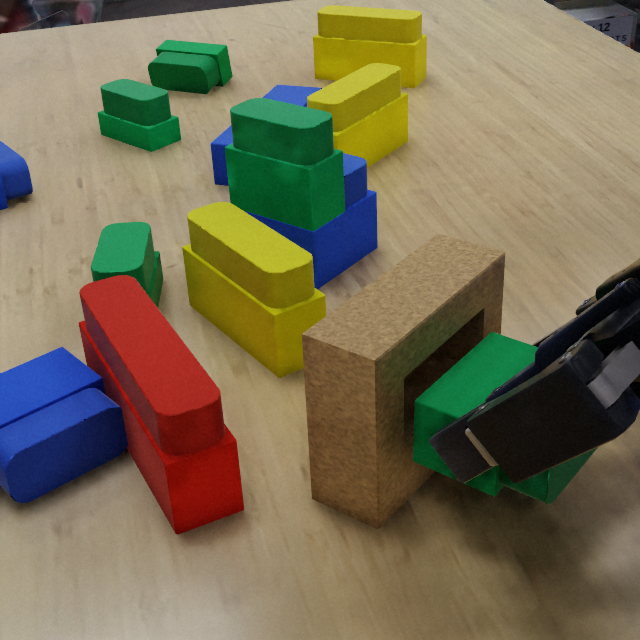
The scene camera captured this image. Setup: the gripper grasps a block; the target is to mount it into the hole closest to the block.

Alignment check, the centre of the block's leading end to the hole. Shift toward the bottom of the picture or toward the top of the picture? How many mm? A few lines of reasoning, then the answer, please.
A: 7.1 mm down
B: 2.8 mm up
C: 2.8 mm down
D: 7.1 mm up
Leading end at (453, 394), hole at (445, 373)
Gap along the axis ≈ 5.2 mm
Pushed straight in, it lands at (443, 390)
Its miss has a component of 16.7 px toward the bottom of the picture
Scale that way ≈ 2.35 px/mm
Offset = 16.7 / 2.35 = 7.1 mm
=> D
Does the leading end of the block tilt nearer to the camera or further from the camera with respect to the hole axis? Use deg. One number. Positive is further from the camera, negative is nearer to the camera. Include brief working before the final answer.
Leading end at (453, 394)
10 mm back along its center line: (474, 402)
If it were straight, that would be at (474, 402)
The difference has a component of 0.1 px further from the camera
At about 0.92 px/mm, that's 0.1 / 0.92 = 0.1 mm
Its back end leans asin(0.1 / 10) = 1° that way, so its leading end points nearer to the camera
=> -1
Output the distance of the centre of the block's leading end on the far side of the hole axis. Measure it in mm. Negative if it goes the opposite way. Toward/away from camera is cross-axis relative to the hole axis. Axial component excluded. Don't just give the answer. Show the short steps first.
Leading end at (453, 394), hole at (445, 373)
Gap along the axis ≈ 5.2 mm
Pushed straight in, it lands at (443, 390)
Its miss has a component of 3.3 px further from the camera
Scale that way ≈ 0.97 px/mm
Offset = 3.3 / 0.97 = 3.4 mm
=> 3.4
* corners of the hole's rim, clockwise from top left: (404, 378), (484, 307), (481, 369), (404, 444)
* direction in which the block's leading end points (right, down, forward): [-0.80, -0.30, 0.52]
